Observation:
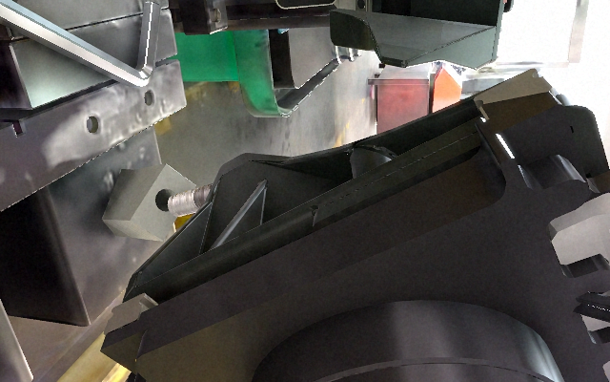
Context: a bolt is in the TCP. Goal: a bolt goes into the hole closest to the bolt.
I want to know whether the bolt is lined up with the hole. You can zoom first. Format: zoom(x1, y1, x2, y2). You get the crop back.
zoom(120, 140, 230, 250)
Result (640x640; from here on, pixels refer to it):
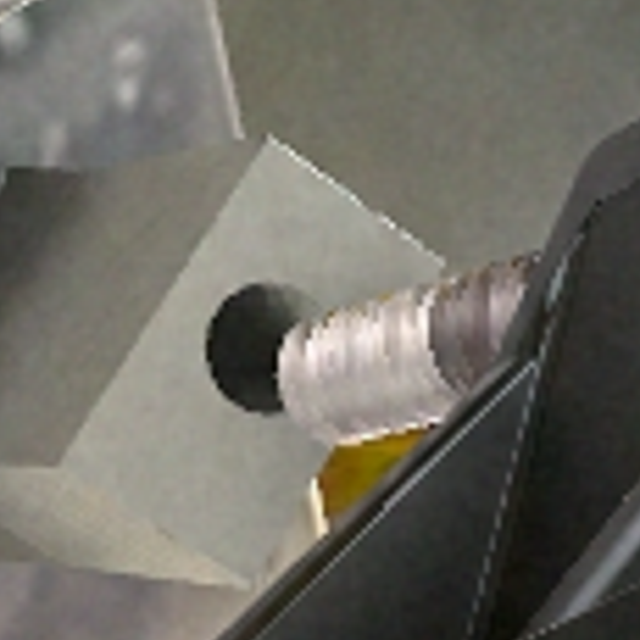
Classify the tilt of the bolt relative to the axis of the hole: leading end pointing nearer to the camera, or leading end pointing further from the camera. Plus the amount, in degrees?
15° nearer
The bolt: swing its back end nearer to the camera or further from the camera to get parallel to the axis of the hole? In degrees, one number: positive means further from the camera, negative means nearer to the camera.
-15
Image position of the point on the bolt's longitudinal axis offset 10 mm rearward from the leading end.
(413, 357)
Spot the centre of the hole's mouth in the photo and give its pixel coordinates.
(270, 348)
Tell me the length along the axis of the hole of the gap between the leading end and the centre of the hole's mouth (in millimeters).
21.0
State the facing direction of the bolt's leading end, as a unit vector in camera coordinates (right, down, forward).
[-0.79, 0.19, 0.58]
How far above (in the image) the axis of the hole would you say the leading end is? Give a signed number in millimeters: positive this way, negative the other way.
-2.7
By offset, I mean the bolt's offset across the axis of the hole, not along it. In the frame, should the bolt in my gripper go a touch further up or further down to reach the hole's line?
up
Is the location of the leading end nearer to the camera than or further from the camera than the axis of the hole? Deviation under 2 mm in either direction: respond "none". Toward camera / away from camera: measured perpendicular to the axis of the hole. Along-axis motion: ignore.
Nearer
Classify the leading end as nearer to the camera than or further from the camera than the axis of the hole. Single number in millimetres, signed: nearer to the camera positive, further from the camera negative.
4.7
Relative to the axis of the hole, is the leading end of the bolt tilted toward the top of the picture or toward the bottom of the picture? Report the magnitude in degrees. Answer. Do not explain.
8° down
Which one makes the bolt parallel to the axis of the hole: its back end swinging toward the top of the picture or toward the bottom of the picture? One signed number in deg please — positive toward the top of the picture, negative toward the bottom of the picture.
-8
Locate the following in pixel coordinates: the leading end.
(324, 381)
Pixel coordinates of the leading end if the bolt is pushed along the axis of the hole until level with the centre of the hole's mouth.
(215, 384)
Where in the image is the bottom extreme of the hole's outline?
(273, 416)
